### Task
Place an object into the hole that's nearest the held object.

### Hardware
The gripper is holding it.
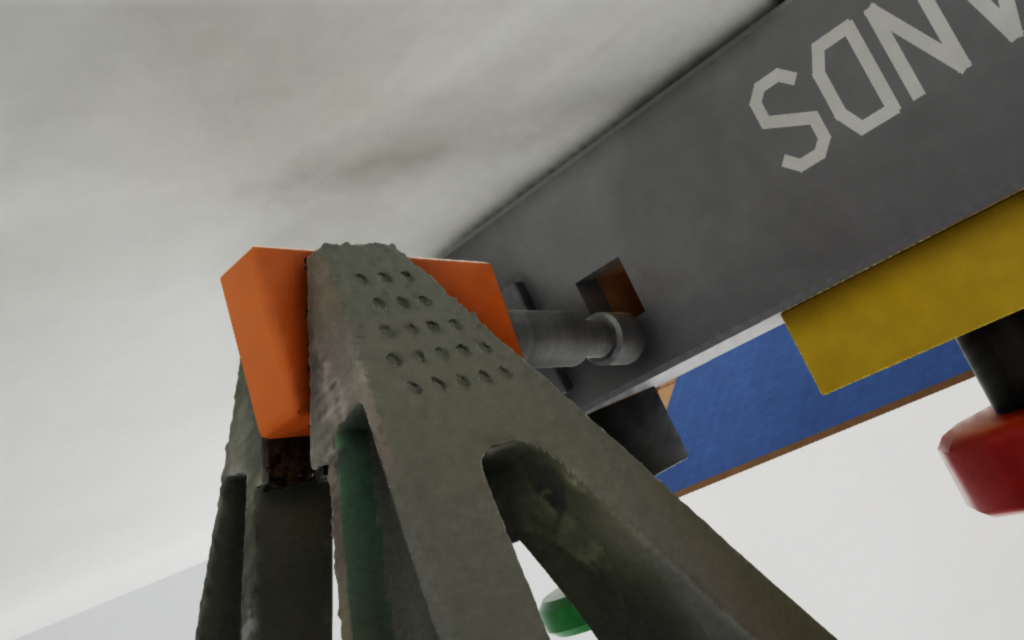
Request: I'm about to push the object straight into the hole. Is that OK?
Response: No. Tilt the object's tail end 10° toward the bottom of the picture, pivoting on its leading end. Move the object 6.9 mm toward the top of the picture and 1.4 mm to the far side. Then guide it straight in.
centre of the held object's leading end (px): [625, 338]
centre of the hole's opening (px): [609, 296]
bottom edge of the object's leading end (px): [630, 364]
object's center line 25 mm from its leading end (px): [515, 339]
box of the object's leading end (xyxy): [605, 312, 647, 364]
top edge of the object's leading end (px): [621, 313]
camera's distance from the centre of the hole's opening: 15.9 cm
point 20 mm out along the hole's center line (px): [530, 317]
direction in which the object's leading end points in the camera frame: [0.68, 0.01, 0.73]
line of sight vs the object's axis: 36°
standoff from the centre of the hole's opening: 1.0 mm
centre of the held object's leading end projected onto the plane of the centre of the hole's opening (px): [629, 337]
